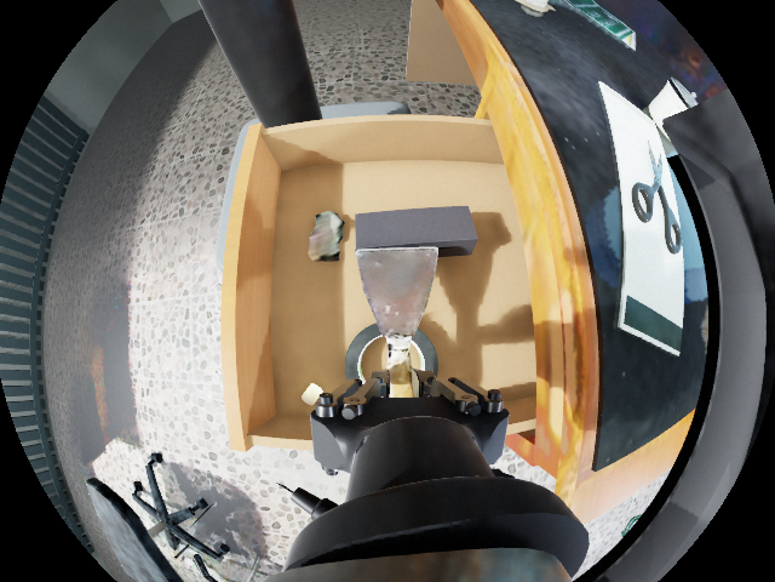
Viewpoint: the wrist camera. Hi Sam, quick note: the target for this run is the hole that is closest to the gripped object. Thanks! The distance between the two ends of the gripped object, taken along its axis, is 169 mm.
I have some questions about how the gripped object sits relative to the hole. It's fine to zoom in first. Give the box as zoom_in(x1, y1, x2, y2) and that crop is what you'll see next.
zoom_in(290, 180, 560, 450)
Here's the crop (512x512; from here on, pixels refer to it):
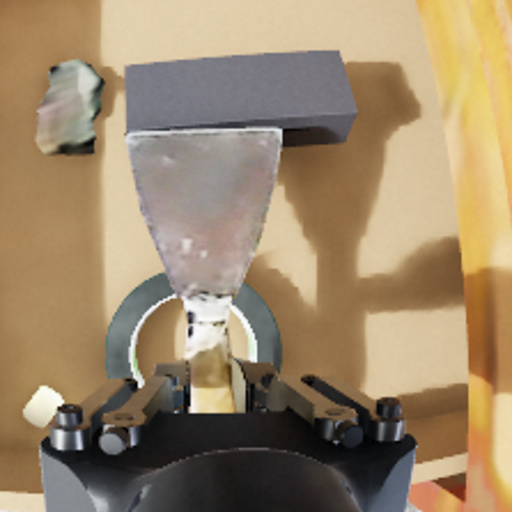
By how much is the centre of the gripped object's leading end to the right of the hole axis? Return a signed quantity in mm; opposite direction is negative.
-16.0
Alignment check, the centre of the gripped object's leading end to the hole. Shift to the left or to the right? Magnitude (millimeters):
Right, 16.0 mm
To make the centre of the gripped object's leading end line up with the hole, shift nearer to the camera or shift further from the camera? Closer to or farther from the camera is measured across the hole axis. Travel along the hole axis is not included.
Further
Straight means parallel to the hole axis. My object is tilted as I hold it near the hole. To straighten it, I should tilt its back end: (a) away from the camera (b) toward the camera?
b
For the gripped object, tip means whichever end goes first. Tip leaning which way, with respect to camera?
Toward the camera.
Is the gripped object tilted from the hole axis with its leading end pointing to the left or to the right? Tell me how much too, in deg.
Right, 4°
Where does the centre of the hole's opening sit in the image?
(236, 133)
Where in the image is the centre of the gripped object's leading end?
(203, 128)
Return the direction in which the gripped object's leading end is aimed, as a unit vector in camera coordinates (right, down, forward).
[-0.03, -0.99, 0.15]
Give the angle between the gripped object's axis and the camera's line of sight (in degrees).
73°
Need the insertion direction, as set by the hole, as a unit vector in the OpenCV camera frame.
[-0.07, -0.91, 0.40]
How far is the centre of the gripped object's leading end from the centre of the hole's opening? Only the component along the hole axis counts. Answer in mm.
10.9 mm
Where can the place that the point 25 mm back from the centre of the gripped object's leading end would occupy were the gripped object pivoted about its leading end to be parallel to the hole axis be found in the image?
(208, 176)
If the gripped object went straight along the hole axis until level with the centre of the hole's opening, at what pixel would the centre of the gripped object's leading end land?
(201, 109)
